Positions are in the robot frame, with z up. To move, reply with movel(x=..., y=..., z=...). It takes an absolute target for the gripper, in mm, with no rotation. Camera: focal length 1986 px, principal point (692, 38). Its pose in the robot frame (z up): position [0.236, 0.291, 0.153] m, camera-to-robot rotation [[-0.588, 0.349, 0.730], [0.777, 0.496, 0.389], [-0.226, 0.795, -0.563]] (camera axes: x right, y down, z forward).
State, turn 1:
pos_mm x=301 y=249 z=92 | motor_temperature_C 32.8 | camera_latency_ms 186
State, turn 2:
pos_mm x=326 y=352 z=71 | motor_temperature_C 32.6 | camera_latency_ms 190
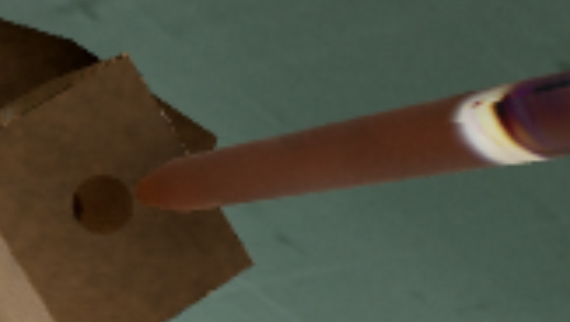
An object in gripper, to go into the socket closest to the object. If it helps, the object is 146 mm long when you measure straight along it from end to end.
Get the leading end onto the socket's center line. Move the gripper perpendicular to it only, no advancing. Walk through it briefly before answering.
Now at x=326 y=352 z=71
Move by x=1 y=-3 z=3
x: 326 + 1 = 327
y: 352 - 3 = 349
z: 71 + 3 = 74
Answer: movel(x=327, y=349, z=74)
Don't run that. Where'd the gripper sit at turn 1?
x=301 y=249 z=92
